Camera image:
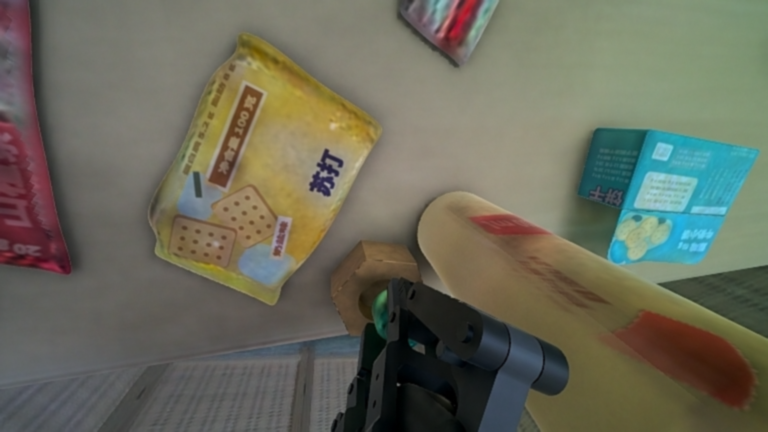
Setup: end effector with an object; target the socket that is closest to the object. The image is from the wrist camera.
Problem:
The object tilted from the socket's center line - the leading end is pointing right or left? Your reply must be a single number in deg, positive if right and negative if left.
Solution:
0
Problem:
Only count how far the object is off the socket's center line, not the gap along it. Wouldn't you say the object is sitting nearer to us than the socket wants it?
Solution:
Yes
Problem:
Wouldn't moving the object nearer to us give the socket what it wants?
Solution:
No
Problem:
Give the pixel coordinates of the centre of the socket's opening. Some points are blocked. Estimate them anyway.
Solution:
[383, 301]
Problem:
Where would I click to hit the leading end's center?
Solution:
[394, 305]
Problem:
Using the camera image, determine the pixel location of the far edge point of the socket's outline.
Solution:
[389, 319]
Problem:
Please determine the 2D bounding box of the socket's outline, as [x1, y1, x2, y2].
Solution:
[358, 279, 406, 321]
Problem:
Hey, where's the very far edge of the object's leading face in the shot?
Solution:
[399, 322]
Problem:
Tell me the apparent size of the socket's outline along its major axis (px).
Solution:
50
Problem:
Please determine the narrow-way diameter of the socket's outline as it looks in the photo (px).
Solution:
41
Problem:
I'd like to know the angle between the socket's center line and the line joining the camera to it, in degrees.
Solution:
39
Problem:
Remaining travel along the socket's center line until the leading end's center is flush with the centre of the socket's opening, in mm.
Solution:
11.0 mm
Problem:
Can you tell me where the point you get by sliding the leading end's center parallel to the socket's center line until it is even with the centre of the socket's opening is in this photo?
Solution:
[390, 295]
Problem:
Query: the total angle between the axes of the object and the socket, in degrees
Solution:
1
